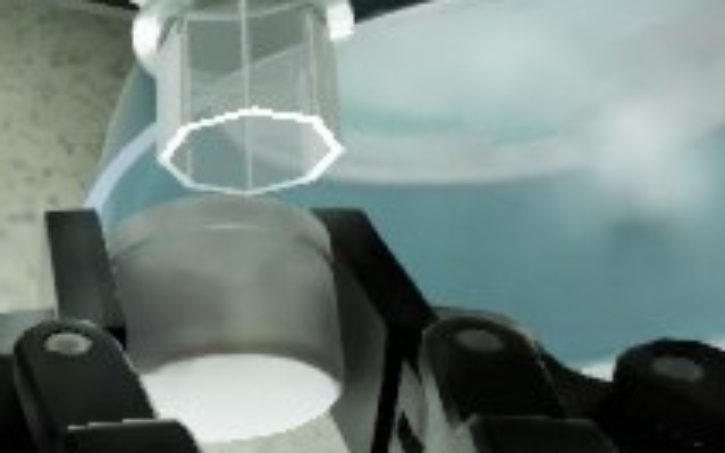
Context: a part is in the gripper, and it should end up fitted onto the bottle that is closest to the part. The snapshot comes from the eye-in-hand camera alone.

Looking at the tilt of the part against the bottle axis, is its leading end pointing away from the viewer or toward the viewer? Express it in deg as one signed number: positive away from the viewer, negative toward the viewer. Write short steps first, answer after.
Leading end at [209, 251]
20 mm back along its center line: [222, 388]
If it were straight, that would be at [215, 391]
The difference has a component of 2.6 px toward the viewer
At about 2.41 px/mm, that's 2.6 / 2.41 = 1.1 mm
Its rear end leans asin(1.1 / 20) = 3° that way, so its leading end points away from the viewer
So: +3
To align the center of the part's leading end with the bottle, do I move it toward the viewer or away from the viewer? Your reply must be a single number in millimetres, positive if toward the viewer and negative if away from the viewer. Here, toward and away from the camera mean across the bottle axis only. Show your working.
Leading end at [209, 251], bottle at [249, 155]
Gap along the axis ≈ 18.5 mm
Pushed straight on, it lands at [204, 133]
Its miss has a component of 25.2 px toward the viewer
Scale that way ≈ 3.42 px/mm
Offset = 25.2 / 3.42 = 7.4 mm
So: -7.4
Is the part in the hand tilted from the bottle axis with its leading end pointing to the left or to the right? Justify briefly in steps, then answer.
Leading end at [209, 251]
20 mm back along its center line: [222, 388]
If it were straight, that would be at [215, 391]
The difference has a component of 7.2 px to the right
At about 7.84 px/mm, that's 7.2 / 7.84 = 0.9 mm
Its rear end leans asin(0.9 / 20) = 3° that way, so its leading end points to the left
So: left
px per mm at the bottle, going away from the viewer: 3.3
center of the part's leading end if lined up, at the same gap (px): [256, 270]
